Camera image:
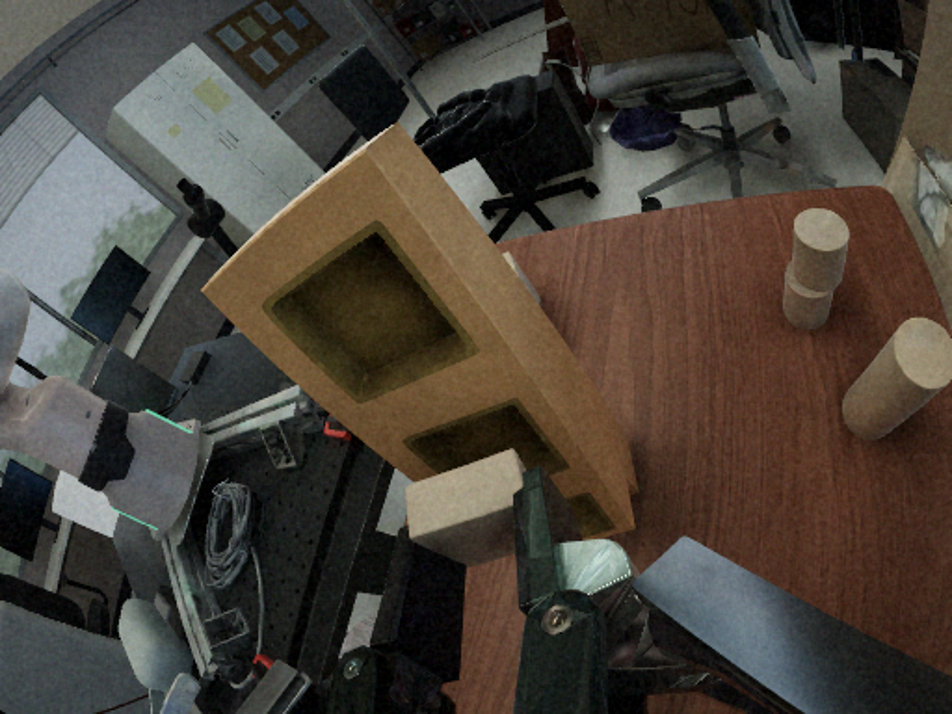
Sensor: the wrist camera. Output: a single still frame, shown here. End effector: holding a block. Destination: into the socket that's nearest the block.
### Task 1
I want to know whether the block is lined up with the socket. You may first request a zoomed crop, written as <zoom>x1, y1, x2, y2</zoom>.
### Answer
<zoom>330, 340, 650, 660</zoom>
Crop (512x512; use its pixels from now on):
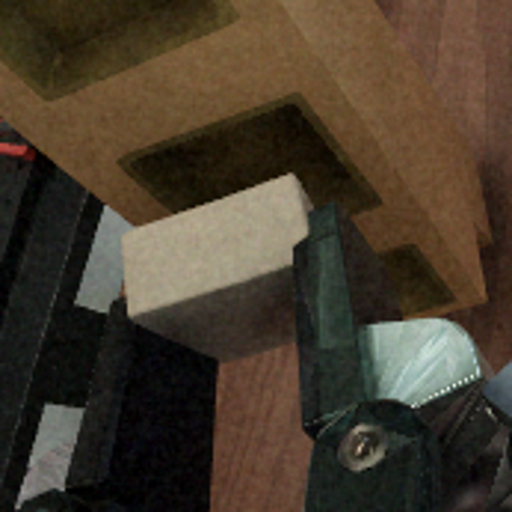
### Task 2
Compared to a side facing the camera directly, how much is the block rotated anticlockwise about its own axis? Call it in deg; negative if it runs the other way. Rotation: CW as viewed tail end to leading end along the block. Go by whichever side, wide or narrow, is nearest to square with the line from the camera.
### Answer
16
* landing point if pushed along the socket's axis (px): (238, 180)
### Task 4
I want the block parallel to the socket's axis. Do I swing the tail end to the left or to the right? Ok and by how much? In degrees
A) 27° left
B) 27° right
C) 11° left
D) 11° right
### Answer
C
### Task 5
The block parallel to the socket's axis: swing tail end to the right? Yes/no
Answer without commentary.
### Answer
no
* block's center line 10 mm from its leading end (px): (245, 296)
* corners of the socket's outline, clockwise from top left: (123, 162), (293, 102), (373, 203), (222, 246)
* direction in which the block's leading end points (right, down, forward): [-0.16, -0.64, 0.75]
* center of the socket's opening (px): (252, 185)
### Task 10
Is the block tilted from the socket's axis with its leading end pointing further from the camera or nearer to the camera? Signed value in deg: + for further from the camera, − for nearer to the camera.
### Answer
1
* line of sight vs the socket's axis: 55°
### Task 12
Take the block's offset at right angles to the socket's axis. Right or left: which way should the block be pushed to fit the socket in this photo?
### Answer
It should be pushed to the right.
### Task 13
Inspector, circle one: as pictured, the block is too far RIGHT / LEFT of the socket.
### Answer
Left
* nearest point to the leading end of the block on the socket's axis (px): (251, 248)
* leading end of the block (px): (235, 244)
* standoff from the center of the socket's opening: 13.2 mm
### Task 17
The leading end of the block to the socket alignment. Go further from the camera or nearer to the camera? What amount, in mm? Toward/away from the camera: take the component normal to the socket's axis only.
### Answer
1.3 mm further
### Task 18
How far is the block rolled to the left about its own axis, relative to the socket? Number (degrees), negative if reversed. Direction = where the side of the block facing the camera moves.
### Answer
-10
